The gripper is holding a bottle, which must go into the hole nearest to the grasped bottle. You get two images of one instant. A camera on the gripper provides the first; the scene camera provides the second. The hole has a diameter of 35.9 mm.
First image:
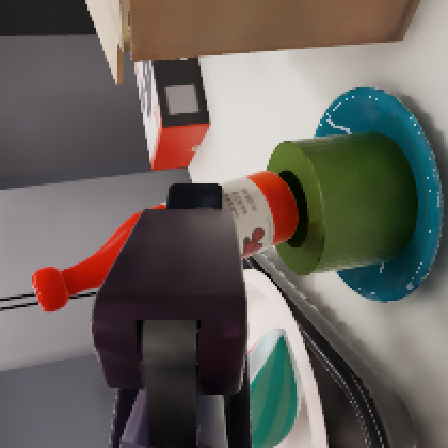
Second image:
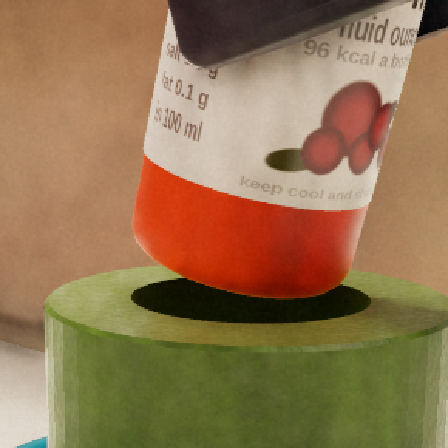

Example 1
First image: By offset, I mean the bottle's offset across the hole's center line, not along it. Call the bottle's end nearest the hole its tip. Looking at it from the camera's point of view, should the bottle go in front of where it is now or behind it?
front

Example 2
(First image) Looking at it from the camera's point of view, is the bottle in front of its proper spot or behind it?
behind

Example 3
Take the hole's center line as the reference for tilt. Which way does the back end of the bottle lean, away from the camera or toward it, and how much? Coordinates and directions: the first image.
Toward the camera, 10 degrees.

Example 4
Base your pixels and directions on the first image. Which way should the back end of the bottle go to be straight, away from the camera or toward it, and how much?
Away from the camera, 10 degrees.

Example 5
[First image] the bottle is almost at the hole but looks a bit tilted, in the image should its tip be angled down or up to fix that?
its tip should be angled down.

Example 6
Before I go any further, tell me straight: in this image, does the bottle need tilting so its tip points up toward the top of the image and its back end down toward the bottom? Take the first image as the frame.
No

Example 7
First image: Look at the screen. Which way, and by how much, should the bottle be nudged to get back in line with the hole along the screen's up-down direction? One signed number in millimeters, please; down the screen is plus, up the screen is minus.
+3 mm

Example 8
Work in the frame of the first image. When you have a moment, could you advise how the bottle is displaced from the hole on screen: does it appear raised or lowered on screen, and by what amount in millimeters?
Raised, 3 mm

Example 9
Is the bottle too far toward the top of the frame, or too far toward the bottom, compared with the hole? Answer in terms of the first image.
Too far toward the top
